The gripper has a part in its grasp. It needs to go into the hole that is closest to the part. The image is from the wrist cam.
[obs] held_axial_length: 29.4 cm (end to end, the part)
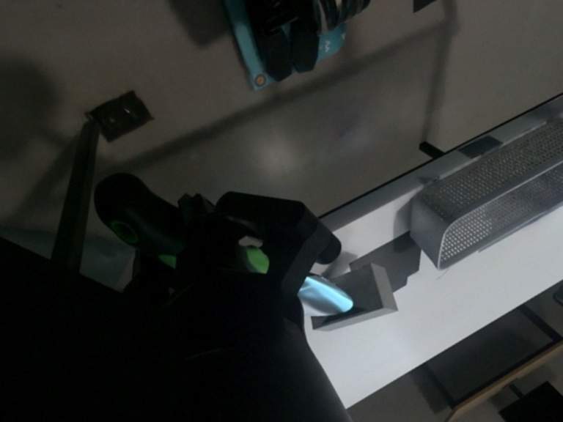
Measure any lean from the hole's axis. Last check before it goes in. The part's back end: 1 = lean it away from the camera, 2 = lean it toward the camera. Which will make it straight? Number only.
1
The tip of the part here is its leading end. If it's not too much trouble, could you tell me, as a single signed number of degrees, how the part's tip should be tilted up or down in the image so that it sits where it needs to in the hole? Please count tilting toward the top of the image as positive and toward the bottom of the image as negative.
+9°
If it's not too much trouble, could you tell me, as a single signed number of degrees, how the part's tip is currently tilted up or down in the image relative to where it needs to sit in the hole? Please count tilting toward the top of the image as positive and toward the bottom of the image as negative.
-9°
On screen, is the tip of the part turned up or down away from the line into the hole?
down
